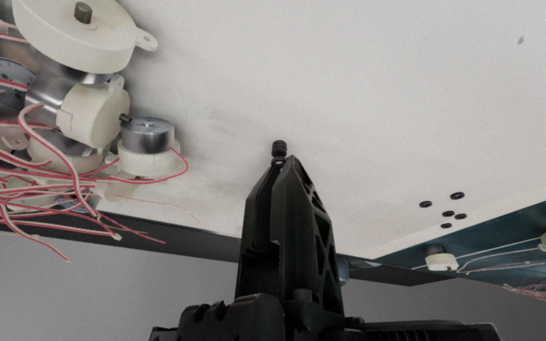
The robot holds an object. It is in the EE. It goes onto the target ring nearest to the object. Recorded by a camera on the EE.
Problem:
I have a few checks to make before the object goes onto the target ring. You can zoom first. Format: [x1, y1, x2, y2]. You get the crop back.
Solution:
[220, 90, 320, 190]
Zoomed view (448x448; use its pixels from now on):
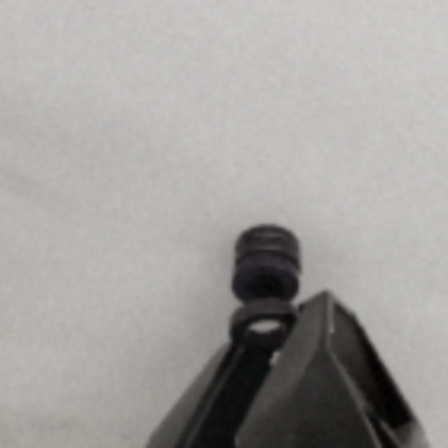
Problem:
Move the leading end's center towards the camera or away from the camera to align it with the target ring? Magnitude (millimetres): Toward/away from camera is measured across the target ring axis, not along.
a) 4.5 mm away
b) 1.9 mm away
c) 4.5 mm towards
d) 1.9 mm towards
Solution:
a
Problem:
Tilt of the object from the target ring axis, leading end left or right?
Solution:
left
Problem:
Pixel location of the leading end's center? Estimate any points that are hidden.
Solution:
[264, 320]
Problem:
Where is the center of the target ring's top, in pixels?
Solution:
[265, 288]
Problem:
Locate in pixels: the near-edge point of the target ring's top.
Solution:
[265, 264]
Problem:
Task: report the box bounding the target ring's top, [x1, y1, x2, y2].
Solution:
[231, 264, 299, 310]
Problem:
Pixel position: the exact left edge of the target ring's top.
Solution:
[230, 287]
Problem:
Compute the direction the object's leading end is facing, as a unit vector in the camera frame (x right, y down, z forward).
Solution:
[-0.08, -0.83, 0.55]
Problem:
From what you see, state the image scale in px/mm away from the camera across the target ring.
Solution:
4.9
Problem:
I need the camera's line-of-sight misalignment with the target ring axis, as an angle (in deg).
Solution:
48
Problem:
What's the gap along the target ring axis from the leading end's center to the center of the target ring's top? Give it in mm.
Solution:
9.5 mm
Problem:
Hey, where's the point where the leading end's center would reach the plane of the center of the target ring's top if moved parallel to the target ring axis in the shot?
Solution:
[265, 265]
